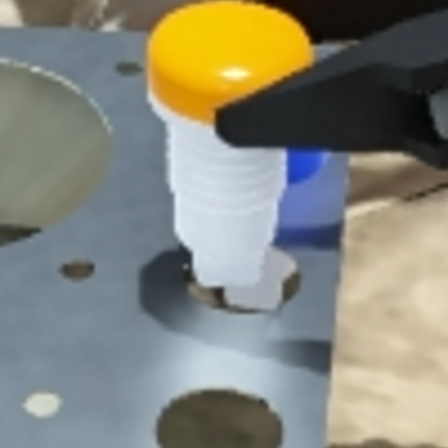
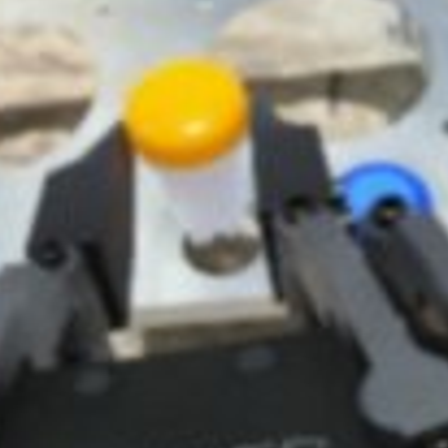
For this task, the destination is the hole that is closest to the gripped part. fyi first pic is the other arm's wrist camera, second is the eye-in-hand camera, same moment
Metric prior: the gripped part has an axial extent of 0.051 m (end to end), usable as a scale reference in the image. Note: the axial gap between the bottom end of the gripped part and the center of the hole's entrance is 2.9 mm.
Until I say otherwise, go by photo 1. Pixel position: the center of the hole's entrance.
[242, 275]
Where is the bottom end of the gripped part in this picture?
[224, 265]
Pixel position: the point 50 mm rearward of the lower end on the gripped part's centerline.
[230, 32]
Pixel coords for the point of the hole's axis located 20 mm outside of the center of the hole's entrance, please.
[246, 187]
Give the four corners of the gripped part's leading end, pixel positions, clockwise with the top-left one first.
[189, 242], [251, 239], [260, 288], [196, 291]
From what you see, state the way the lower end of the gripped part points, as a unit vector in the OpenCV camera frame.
[0.08, 0.65, 0.75]
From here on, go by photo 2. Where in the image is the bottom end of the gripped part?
[216, 225]
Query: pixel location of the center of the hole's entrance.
[222, 241]
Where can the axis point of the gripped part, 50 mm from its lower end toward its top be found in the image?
[181, 93]
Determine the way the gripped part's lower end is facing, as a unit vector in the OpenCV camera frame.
[0.15, 0.70, 0.70]
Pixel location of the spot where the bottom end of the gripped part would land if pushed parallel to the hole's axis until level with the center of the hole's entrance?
[217, 231]
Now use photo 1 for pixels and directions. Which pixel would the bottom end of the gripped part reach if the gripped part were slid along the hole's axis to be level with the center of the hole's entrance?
[223, 277]
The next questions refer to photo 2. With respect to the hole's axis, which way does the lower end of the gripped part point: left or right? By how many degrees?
Right, 1°
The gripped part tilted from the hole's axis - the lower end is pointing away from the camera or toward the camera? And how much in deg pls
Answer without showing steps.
0°
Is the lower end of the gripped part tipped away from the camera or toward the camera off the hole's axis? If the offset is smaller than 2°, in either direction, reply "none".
none
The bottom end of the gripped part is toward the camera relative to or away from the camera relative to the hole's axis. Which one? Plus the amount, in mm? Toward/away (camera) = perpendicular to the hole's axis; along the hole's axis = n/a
Away, 3 mm
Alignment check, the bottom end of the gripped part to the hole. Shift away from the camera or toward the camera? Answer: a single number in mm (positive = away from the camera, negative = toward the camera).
-3
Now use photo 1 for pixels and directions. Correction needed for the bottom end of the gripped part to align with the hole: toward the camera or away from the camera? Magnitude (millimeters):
Away, 1 mm
